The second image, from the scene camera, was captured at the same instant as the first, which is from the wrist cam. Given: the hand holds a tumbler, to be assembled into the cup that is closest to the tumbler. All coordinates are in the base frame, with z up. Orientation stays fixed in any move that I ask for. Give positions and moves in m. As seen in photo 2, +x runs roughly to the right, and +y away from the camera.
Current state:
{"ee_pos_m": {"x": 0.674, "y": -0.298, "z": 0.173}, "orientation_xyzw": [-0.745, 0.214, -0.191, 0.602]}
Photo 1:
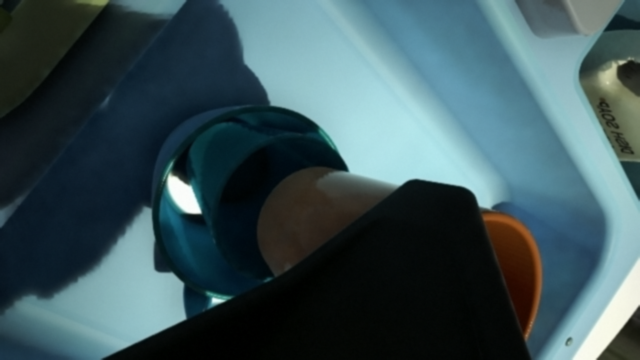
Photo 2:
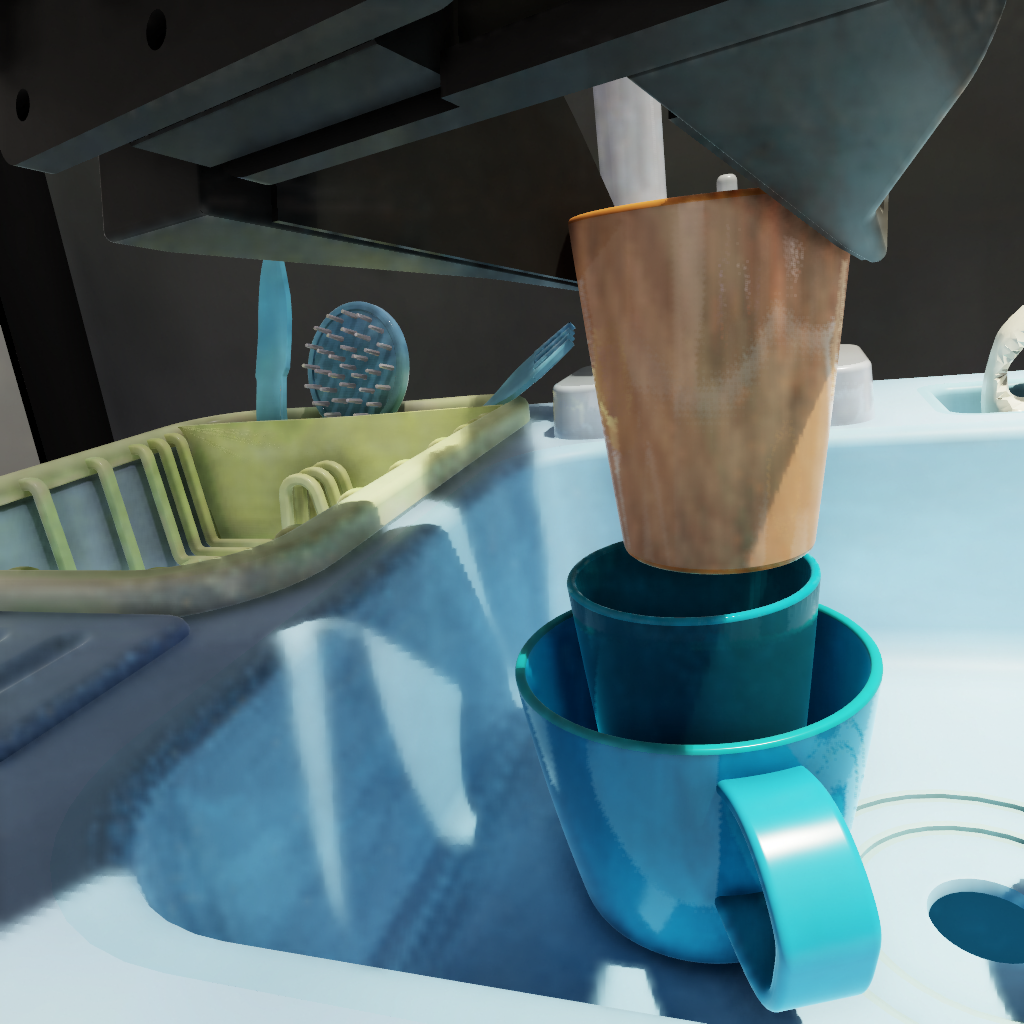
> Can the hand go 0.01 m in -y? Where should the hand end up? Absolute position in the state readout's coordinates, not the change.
{"x": 0.674, "y": -0.308, "z": 0.173}
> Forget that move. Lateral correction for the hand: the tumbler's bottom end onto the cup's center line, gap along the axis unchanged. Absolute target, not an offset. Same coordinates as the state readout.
{"x": 0.669, "y": -0.298, "z": 0.173}
